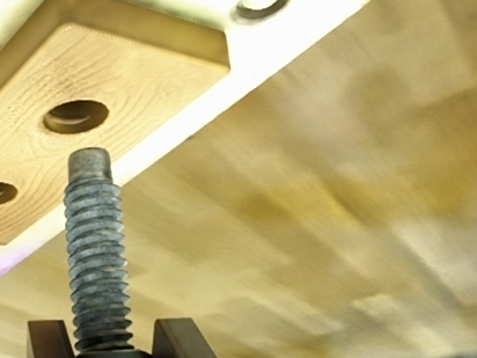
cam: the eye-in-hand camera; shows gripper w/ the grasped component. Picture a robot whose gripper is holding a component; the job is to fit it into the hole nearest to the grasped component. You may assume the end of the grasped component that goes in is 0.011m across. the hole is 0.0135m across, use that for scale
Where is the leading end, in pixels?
x=88, y=154
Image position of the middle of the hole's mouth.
x=75, y=118
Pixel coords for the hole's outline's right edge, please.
x=109, y=113
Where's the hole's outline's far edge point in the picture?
x=77, y=135
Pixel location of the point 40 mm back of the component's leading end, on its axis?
x=104, y=351
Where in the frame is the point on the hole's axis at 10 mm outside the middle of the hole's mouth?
x=80, y=162
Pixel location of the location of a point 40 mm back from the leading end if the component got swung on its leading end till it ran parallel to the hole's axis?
x=110, y=347
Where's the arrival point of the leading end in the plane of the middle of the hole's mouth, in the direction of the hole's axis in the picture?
x=82, y=103
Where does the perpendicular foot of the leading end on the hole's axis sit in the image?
x=81, y=168
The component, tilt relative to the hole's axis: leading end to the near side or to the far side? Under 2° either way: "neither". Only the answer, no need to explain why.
Near side
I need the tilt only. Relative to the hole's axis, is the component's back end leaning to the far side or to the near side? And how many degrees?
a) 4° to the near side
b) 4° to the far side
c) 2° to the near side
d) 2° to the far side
b
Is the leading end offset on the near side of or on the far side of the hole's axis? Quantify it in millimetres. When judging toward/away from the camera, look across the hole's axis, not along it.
Near side, 5.5 mm
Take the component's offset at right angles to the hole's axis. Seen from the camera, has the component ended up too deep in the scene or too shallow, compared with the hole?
Too shallow
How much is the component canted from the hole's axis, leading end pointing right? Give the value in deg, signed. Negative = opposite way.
2
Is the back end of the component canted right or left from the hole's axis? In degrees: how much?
Left, 2°
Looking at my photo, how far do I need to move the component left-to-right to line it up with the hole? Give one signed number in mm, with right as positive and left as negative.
-1.6 mm
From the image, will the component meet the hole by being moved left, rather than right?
Yes
